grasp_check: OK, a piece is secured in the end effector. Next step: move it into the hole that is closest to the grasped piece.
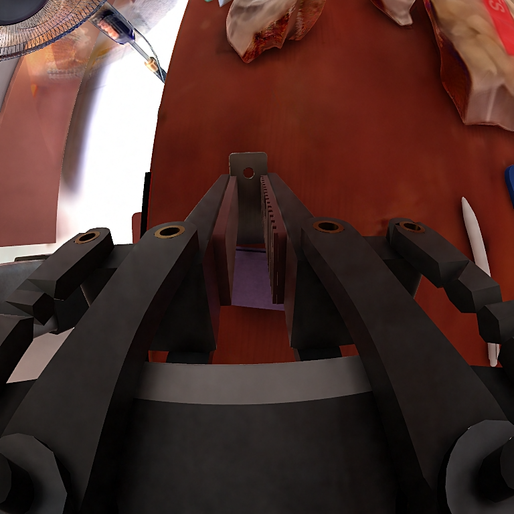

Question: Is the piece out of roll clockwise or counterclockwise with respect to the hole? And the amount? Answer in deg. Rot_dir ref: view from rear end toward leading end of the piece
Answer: 12.1° counterclockwise

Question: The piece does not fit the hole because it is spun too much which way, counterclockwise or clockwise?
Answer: counterclockwise

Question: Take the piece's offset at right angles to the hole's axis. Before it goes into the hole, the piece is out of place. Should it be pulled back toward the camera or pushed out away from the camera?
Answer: Pulled back

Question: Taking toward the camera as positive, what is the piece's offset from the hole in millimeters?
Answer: -5.1 mm

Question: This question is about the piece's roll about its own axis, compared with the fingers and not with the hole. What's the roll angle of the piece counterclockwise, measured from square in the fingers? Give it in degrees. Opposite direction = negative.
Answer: +1.7

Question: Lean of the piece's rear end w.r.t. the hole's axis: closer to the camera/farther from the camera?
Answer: Closer

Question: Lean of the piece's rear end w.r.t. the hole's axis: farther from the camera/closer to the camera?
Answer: Closer

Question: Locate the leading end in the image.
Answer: [251, 243]

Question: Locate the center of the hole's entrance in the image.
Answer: [252, 250]

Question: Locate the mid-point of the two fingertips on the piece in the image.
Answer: [249, 197]

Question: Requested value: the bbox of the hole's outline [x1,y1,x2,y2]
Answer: [233, 248, 270, 253]

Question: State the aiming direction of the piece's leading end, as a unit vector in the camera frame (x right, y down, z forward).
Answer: [0.03, 0.87, 0.49]

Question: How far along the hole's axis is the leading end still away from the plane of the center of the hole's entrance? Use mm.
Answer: 1.9 mm

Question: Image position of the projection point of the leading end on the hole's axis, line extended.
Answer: [252, 247]

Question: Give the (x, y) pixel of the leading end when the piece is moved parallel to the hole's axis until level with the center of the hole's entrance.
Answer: [251, 247]
